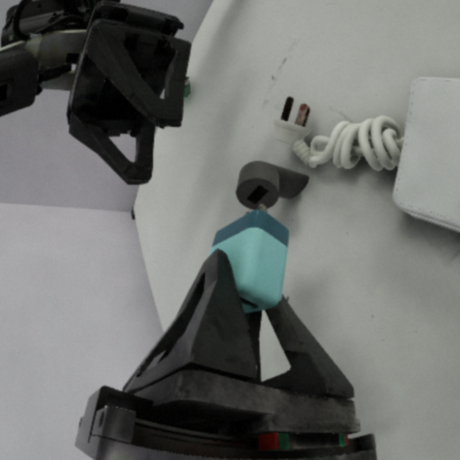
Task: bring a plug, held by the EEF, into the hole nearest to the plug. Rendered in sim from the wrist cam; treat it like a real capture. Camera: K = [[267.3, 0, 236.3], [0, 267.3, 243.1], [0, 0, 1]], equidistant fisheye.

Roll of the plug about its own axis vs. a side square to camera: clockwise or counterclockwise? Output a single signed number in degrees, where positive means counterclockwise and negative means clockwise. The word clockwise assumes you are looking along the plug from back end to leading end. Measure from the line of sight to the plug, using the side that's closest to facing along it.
-35
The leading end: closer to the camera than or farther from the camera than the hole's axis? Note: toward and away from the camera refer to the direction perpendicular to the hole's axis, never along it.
closer
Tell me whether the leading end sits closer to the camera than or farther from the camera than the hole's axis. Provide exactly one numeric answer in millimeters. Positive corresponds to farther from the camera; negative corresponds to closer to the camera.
-9.8
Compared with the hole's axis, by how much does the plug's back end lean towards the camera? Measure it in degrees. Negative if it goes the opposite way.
-6
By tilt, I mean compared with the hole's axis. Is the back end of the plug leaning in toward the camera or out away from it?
away
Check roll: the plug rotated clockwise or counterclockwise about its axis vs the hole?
clockwise
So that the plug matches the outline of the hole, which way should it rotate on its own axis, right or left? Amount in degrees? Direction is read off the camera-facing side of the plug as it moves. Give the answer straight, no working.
9 deg left
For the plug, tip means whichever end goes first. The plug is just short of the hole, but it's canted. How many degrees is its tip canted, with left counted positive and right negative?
-5°
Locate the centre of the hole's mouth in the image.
(257, 194)
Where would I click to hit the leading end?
(256, 209)
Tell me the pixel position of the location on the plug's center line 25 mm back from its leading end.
(248, 243)
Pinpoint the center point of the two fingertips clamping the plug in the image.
(238, 271)
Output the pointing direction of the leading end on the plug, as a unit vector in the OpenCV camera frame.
[0.20, -0.83, 0.52]
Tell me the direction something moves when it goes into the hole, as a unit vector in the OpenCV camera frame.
[0.12, -0.78, 0.62]
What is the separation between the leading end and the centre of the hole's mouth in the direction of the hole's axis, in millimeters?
25.0
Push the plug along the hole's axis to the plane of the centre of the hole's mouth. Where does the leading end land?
(258, 184)
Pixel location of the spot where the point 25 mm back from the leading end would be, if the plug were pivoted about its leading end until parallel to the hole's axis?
(252, 241)
